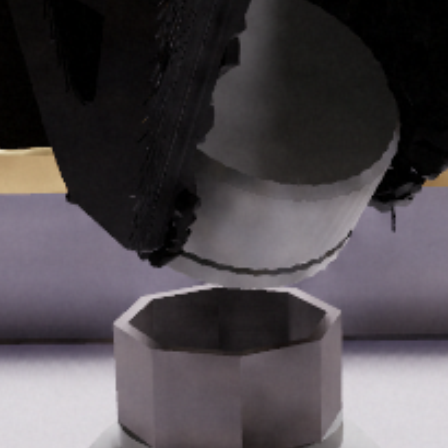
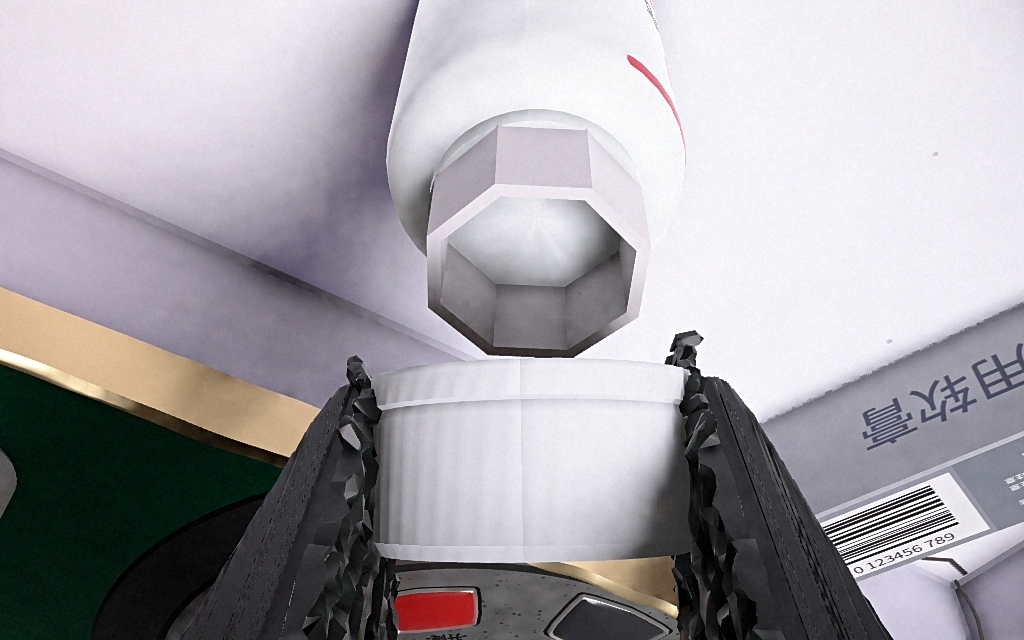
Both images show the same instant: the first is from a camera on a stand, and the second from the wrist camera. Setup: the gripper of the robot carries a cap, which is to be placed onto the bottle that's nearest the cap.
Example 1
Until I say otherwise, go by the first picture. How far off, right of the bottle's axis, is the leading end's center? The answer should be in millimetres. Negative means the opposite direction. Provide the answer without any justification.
-0.6

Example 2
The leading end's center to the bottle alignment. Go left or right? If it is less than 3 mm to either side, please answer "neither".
neither

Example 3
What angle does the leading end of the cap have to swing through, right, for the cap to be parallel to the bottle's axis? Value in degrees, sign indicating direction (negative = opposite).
20

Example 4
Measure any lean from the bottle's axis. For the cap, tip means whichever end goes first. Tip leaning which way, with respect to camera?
Away from the camera.

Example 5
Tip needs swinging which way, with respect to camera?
Toward the camera.

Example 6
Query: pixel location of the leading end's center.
(218, 177)

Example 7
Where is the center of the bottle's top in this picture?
(227, 317)

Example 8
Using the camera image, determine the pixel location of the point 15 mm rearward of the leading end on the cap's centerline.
(266, 80)

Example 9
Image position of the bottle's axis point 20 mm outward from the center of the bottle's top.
(222, 135)

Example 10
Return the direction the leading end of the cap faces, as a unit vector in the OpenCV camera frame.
[-0.26, 0.61, 0.75]

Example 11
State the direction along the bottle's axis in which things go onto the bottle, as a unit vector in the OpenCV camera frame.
[0.05, 0.96, 0.28]

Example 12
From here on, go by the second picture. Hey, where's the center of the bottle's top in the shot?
(536, 278)

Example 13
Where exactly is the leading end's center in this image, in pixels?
(531, 380)

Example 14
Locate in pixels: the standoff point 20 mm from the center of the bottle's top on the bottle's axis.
(537, 419)

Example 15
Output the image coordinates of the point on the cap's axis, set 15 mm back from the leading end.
(534, 547)

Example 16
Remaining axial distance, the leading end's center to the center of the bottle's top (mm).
15.5 mm

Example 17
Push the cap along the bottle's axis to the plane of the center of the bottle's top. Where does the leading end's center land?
(531, 275)

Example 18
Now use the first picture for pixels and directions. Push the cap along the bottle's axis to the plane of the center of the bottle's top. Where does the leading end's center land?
(222, 317)
